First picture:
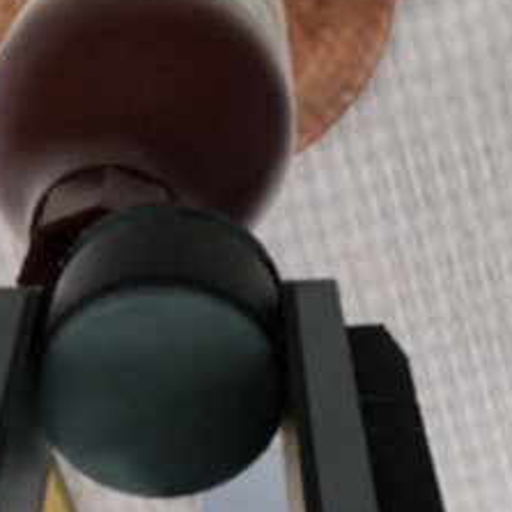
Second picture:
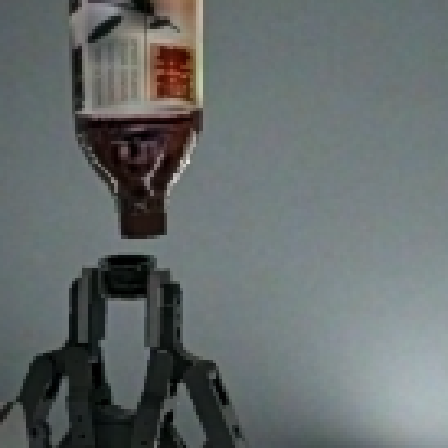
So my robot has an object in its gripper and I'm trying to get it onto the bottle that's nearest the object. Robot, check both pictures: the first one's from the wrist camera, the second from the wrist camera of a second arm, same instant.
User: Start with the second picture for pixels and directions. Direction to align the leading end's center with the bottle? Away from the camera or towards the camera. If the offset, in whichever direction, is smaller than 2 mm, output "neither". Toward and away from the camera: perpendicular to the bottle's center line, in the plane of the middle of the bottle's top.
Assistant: Towards
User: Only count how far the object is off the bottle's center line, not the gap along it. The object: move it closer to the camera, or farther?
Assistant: Closer
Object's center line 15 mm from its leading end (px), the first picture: (161, 382)
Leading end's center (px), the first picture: (167, 306)
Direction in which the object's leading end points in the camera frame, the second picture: [0.00, -0.97, -0.25]
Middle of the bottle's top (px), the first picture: (100, 281)
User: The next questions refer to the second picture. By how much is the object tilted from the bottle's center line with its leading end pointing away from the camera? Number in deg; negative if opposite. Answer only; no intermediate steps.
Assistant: +1
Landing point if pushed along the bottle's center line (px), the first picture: (174, 250)
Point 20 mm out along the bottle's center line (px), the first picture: (79, 367)
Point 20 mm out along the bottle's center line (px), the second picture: (145, 273)
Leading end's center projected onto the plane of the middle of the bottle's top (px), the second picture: (125, 232)
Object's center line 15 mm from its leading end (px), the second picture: (128, 289)
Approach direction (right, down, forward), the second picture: [-0.01, -0.96, -0.27]
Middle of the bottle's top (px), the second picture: (142, 234)
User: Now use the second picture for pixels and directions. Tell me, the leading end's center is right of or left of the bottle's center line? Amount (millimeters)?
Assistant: Left, 8.7 mm
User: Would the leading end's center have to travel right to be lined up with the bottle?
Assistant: Yes
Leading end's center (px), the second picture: (126, 260)
